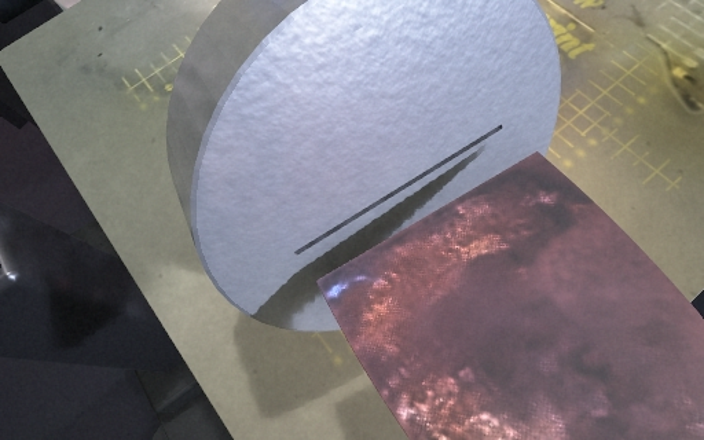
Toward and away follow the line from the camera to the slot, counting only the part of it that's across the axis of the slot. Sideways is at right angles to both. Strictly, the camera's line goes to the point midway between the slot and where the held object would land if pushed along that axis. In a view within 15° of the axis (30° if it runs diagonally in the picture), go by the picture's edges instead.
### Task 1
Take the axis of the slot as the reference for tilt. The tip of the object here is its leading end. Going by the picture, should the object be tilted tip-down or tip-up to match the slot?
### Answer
tip-down

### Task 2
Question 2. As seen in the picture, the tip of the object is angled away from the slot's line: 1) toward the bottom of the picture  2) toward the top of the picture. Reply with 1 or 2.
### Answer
2

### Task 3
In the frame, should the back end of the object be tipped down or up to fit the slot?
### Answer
up

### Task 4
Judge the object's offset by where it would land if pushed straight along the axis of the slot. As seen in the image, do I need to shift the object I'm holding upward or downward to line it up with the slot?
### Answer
upward

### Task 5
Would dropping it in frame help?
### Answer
No

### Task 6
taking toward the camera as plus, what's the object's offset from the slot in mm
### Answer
-3.4 mm

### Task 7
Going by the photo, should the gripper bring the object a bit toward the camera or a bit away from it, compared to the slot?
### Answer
A bit toward the camera, 3.4 mm.

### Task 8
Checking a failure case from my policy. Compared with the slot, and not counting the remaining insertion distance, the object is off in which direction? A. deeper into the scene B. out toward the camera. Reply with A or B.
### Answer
A

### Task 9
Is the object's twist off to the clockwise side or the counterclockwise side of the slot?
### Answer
counterclockwise

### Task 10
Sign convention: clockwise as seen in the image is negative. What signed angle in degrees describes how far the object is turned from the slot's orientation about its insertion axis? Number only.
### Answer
3.9

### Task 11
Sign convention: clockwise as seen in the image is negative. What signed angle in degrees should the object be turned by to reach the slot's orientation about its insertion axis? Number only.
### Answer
-3.9

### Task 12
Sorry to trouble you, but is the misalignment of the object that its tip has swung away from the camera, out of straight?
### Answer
Yes

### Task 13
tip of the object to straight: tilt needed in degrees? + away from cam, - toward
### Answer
-1.8°
